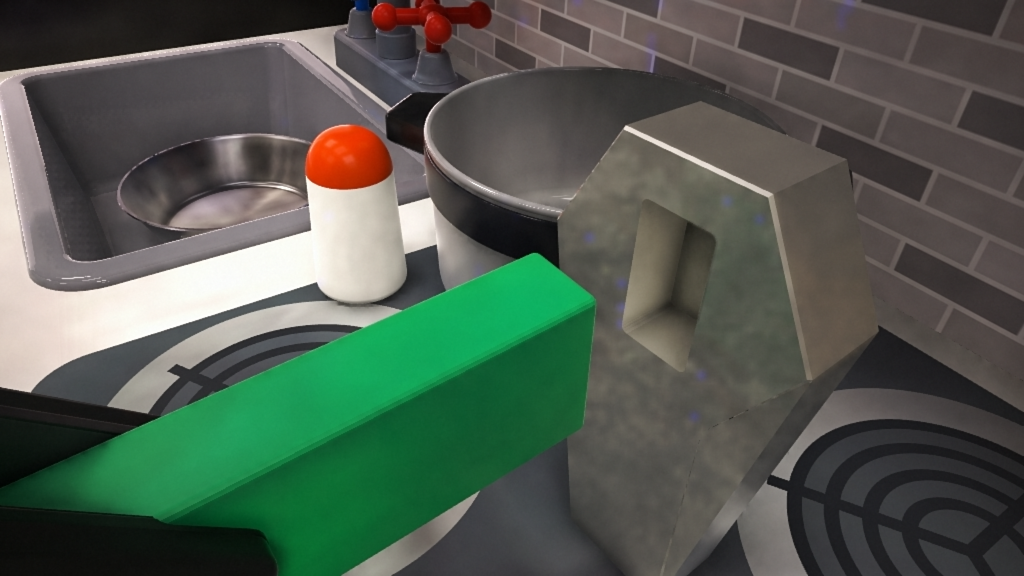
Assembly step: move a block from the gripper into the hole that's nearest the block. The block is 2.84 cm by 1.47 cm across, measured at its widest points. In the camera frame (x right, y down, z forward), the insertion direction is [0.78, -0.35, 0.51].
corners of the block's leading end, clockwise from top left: (536, 247), (601, 297), (586, 428), (532, 375)
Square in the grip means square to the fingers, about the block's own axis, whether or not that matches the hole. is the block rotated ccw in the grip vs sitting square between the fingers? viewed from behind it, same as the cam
no
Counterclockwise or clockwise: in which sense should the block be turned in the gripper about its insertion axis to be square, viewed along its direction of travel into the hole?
Counterclockwise
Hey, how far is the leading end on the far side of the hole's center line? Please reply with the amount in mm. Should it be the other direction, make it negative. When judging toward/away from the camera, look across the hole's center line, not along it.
0.1
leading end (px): (562, 341)
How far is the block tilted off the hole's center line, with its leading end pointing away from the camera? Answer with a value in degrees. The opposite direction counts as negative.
-4
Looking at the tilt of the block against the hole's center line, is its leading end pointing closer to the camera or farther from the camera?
closer
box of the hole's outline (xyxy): [621, 196, 718, 375]
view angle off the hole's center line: 48 degrees
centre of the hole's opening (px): (664, 288)
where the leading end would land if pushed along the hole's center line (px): (663, 289)
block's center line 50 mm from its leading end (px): (254, 504)
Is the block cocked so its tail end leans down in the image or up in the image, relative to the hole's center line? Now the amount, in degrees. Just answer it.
0 degrees
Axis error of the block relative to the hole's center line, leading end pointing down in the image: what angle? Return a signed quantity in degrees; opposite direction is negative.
0
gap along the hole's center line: 23.9 mm
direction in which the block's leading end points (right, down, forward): [0.81, -0.37, 0.46]
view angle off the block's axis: 61 degrees
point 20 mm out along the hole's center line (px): (580, 331)
